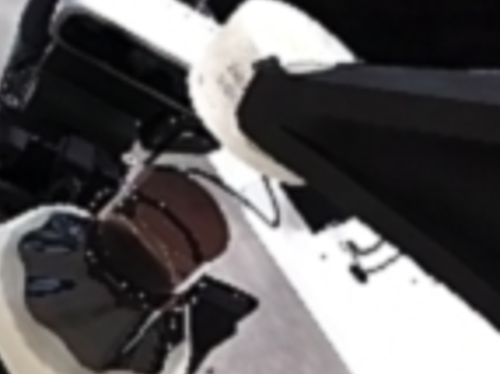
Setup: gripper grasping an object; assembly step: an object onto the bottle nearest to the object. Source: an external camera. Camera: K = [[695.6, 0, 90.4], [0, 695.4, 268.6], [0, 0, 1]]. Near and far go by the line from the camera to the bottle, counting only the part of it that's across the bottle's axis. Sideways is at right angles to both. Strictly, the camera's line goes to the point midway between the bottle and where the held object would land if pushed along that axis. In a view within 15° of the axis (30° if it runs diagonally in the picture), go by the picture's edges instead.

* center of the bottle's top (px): (182, 210)
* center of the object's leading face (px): (255, 119)
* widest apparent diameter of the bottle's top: 120 px
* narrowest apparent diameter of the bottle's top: 71 px
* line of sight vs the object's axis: 64 degrees
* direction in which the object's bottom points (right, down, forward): [-0.48, 0.54, 0.69]
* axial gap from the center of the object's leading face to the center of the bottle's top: 25.0 mm
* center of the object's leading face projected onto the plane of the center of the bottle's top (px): (176, 201)
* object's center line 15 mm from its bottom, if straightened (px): (314, 59)
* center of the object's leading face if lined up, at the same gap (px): (263, 130)

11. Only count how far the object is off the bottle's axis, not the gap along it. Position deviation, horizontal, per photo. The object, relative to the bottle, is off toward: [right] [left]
Left

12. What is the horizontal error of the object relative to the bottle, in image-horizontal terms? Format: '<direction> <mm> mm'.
left 2.3 mm

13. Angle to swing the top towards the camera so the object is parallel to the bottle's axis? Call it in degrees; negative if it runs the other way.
1

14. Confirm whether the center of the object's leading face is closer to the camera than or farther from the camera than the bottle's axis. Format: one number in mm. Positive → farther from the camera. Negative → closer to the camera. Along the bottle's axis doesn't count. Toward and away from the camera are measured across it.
0.9
